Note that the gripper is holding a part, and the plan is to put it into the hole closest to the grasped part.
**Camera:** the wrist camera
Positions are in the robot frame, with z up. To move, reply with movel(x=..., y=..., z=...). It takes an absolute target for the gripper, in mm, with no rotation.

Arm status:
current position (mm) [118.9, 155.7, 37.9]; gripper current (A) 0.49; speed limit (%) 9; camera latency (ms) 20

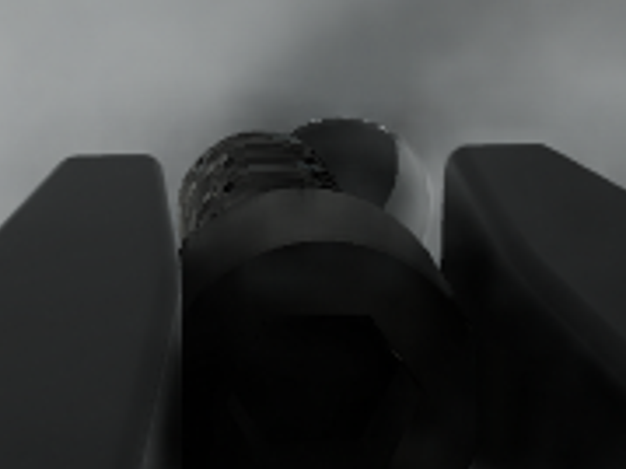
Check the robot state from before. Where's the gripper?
[118.9, 155.7, 37.9]

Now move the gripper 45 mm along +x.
movel(x=163.9, y=155.7, z=37.9)

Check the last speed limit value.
9%
